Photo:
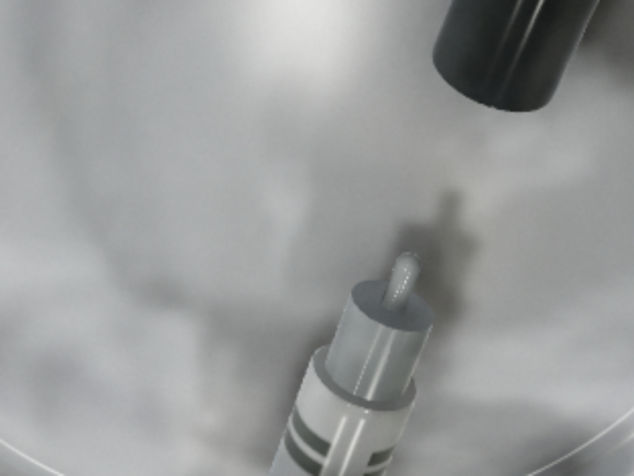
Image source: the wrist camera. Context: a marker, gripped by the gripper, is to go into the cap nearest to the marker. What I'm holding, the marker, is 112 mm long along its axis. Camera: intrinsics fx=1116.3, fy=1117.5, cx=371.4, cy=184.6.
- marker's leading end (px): (412, 254)
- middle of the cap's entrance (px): (493, 71)
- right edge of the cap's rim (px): (551, 95)
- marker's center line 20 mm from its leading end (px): (363, 379)
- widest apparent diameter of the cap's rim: 125 px
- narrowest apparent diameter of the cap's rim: 65 px
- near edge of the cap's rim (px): (479, 102)
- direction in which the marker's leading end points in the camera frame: [0.31, -0.86, -0.41]
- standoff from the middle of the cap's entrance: 26 mm
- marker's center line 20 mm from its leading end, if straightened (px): (369, 355)
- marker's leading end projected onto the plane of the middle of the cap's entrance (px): (481, 95)
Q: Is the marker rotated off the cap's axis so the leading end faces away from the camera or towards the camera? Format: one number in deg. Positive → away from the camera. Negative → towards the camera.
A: 15
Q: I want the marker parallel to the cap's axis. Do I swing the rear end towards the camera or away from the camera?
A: away
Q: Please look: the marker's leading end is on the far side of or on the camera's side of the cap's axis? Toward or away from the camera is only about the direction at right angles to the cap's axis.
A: camera's side
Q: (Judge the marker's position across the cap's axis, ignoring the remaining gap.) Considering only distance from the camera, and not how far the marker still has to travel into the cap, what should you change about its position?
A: Move it farther from the camera
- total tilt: 15 deg
